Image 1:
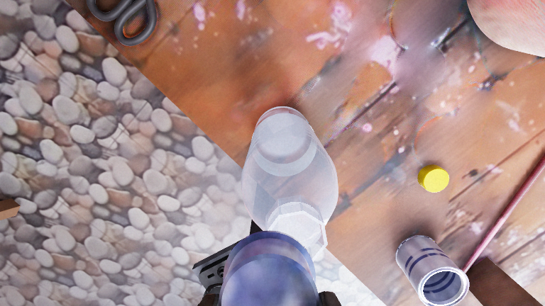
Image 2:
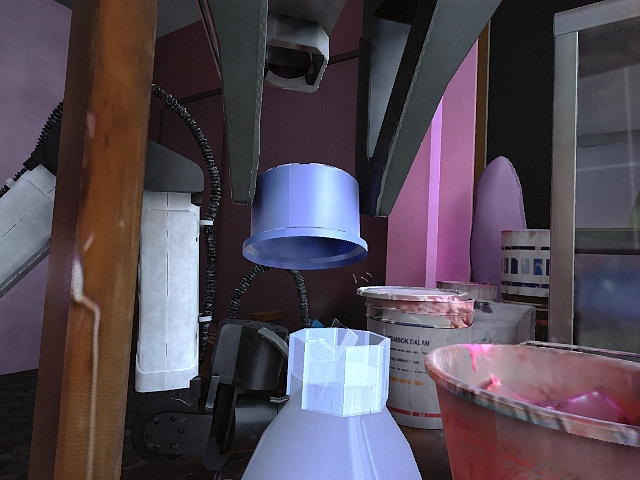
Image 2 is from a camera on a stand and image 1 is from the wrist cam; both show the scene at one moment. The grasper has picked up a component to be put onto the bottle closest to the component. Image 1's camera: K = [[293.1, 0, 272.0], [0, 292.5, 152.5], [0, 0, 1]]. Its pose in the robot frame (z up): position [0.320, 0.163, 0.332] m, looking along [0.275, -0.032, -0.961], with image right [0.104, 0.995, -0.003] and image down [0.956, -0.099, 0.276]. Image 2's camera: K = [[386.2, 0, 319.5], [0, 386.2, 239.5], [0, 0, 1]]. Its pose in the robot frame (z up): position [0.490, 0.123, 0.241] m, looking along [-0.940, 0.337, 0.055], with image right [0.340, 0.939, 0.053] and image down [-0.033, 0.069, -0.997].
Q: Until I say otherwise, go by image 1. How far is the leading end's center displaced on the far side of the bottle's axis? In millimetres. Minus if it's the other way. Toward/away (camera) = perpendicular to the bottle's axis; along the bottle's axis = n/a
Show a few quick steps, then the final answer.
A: Image 1: leading end at (269, 275), bottle at (296, 239)
Image 2: leading end at (305, 255), bottle at (340, 336)
Let g be the gap along the axis, d the offset away from image 1's camera, and s the offset to the right in image 1
s ≈ -11.5 mm
In image 1 it looks 11.5 mm out along the axis: 0.54 g + 0.84 d + 0.07 s = 11.5
In image 2 it looks 20.4 mm out along the axis: 0.98 g - 0.17 d + 0.07 s = 20.4
Solving: g = 21.8 mm, d = 0.7 mm
=> 0.7
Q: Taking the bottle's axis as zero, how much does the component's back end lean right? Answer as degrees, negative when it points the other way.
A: 1
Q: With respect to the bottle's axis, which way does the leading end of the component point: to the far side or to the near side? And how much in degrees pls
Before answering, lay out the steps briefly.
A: If it were straight, the component would be seen about 39° from end-on
It's seen about 24° from end-on
Its back end leans 39 - 24 = 15° to the near side, so its leading end points to the far side
=> 15° to the far side
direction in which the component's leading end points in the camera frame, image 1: [0.00, -0.02, 1.00]
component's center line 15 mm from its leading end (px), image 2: (305, 203)
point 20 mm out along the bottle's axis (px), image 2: (344, 263)
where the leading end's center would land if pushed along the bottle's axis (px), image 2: (300, 337)
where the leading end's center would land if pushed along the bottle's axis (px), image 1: (270, 241)
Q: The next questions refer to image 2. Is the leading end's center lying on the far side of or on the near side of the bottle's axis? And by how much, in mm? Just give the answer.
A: 4.2 mm to the near side
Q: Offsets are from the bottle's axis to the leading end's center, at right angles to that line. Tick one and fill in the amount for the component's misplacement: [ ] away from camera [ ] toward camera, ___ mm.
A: Toward camera, 4.2 mm
